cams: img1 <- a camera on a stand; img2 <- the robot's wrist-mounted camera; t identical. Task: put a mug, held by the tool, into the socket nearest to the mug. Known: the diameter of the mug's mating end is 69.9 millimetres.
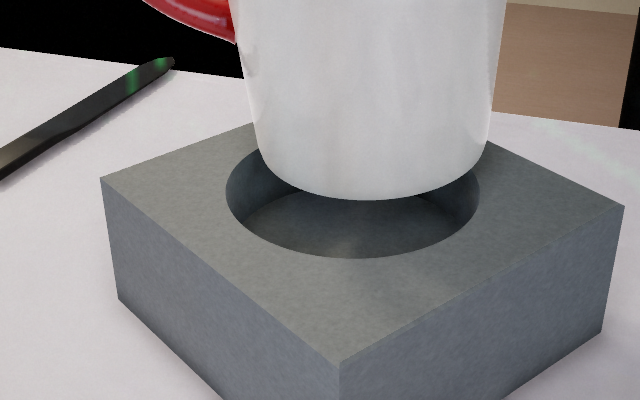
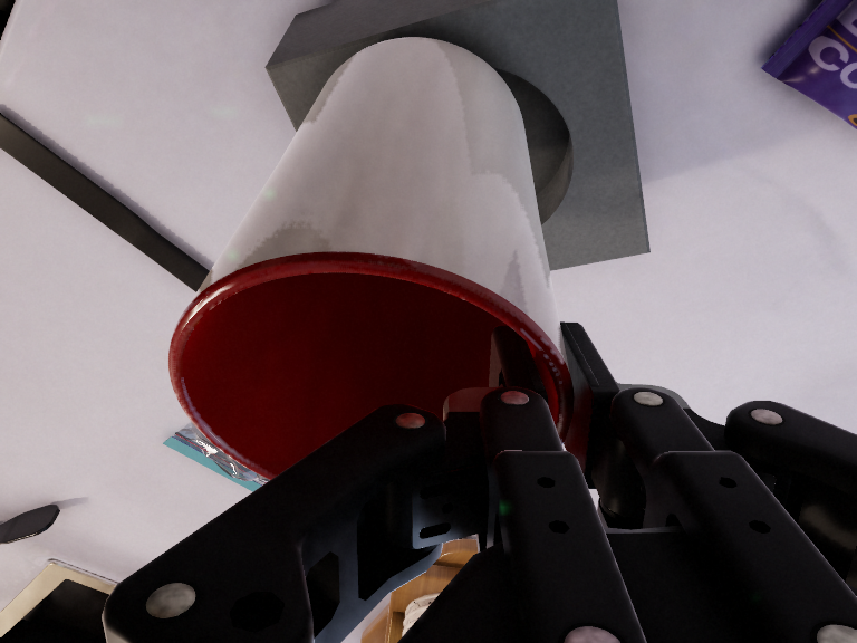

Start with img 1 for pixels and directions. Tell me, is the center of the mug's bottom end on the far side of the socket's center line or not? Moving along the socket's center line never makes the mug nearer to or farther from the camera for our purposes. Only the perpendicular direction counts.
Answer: Yes
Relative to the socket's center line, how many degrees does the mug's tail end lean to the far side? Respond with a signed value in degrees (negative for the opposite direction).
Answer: -1
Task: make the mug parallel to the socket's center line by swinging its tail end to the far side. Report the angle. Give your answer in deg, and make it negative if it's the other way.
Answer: 1
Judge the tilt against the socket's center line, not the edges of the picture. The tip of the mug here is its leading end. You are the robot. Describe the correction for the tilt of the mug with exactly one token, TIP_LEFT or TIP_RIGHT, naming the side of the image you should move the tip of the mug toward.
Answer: TIP_LEFT
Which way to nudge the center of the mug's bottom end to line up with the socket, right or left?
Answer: Left
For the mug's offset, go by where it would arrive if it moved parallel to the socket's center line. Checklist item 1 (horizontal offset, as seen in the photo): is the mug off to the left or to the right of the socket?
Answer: Right
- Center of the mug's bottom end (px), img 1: (371, 142)
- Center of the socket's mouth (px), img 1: (352, 185)
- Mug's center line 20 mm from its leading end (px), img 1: (369, 80)
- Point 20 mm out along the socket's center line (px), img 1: (352, 121)
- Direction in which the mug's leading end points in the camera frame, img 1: [0.06, 0.84, 0.53]
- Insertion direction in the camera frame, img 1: [0.01, 0.85, 0.52]
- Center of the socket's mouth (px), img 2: (466, 167)
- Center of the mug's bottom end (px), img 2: (419, 136)
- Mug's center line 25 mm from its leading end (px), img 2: (411, 182)
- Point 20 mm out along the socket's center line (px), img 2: (463, 201)
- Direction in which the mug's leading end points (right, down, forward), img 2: [0.09, -0.73, 0.68]
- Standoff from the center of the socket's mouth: 3.6 mm
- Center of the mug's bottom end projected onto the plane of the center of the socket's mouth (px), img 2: (420, 130)
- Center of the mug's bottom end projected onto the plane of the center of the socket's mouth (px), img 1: (371, 152)
